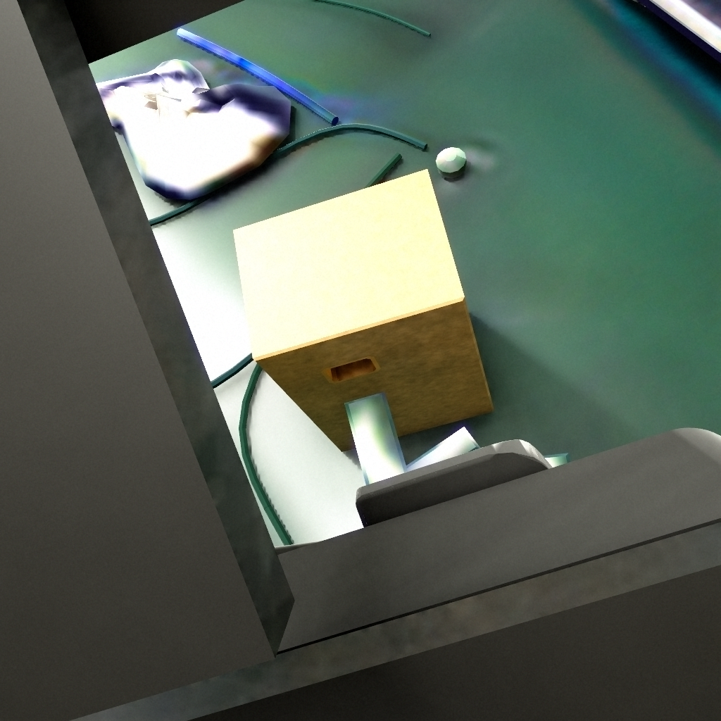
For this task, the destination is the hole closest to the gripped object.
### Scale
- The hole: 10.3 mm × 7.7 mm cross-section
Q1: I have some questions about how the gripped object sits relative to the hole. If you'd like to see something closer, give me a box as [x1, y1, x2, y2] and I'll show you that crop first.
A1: [290, 340, 480, 530]
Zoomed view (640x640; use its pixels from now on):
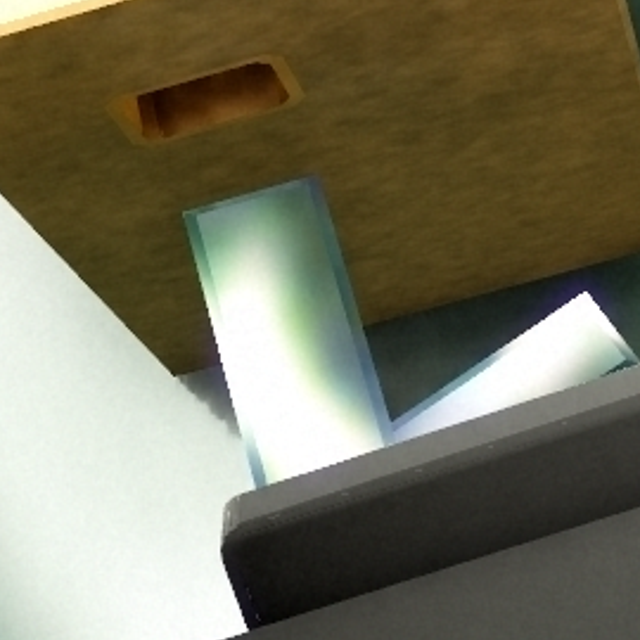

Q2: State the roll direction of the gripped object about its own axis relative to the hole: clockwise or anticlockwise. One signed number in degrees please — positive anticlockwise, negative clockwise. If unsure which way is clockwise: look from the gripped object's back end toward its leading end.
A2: -7

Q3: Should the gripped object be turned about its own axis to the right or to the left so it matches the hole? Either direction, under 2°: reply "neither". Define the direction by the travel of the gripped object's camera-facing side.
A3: Left

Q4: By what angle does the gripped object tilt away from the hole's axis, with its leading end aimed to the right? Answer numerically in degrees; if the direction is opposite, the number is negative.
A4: 0

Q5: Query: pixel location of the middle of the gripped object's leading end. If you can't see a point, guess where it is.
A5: [255, 205]

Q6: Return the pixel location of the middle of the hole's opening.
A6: [206, 101]

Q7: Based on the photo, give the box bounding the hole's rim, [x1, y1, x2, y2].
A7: [116, 58, 293, 142]

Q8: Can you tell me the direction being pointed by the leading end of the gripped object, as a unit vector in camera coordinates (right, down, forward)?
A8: [-0.19, -0.88, 0.44]

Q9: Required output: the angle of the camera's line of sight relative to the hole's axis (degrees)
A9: 66

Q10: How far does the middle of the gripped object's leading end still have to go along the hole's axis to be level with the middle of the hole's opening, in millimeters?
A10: 7.7 mm

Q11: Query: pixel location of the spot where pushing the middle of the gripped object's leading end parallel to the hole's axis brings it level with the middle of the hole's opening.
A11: [232, 99]

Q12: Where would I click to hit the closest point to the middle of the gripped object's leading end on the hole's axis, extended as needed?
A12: [228, 207]

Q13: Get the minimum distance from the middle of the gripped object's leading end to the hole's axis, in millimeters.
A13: 1.8
